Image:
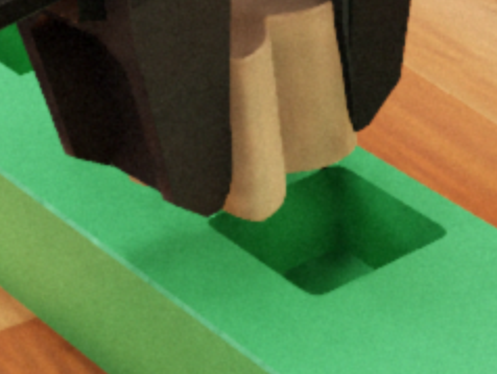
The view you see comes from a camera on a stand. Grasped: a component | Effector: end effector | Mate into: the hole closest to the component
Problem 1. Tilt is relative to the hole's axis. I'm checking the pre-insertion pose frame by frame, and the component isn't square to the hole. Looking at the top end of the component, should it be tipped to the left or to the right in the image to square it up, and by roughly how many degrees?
To the right, about 4°
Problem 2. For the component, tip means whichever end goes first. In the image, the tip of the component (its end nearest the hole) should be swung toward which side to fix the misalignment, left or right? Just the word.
left
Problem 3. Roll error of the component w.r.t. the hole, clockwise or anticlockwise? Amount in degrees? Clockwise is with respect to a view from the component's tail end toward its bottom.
14 degrees anticlockwise
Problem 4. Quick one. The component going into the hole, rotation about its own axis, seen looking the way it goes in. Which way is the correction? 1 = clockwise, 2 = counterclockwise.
1
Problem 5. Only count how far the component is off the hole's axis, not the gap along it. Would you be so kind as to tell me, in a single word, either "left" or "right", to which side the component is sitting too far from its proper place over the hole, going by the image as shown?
left
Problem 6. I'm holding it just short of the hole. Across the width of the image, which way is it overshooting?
To the left.
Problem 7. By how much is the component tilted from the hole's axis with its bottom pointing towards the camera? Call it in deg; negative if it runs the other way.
1
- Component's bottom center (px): (244, 164)
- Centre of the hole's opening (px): (327, 227)
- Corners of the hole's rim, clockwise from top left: (201, 221), (338, 162), (454, 233), (314, 298)
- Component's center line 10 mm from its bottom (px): (237, 102)
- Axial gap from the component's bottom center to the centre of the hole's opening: 11.3 mm
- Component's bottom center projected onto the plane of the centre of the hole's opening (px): (246, 230)
